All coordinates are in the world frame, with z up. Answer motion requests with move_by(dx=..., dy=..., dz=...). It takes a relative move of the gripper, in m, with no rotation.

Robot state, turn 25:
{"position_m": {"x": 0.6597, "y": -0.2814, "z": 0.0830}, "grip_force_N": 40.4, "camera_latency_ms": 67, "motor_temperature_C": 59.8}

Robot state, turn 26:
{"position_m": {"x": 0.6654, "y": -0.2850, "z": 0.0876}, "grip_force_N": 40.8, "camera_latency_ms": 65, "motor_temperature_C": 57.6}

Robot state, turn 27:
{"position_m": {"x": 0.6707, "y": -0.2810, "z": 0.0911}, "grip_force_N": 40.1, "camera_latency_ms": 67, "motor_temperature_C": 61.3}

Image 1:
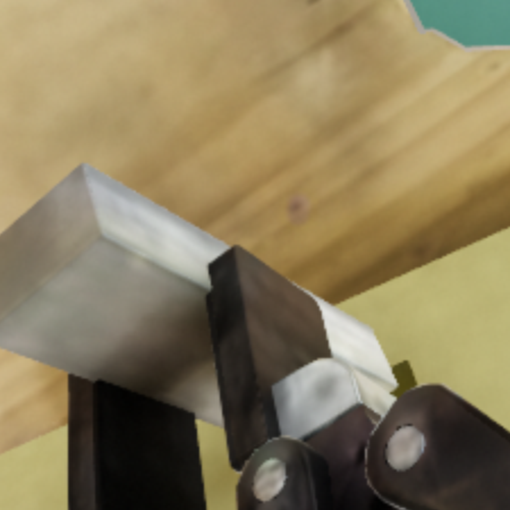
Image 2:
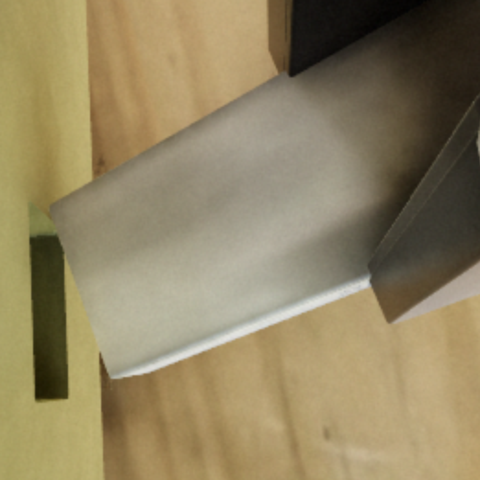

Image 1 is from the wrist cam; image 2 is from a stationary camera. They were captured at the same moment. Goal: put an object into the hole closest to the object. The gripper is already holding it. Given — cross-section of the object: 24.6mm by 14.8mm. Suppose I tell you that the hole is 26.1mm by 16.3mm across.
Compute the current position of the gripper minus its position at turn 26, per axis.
{"x": 0.0053, "y": 0.0040, "z": 0.0035}
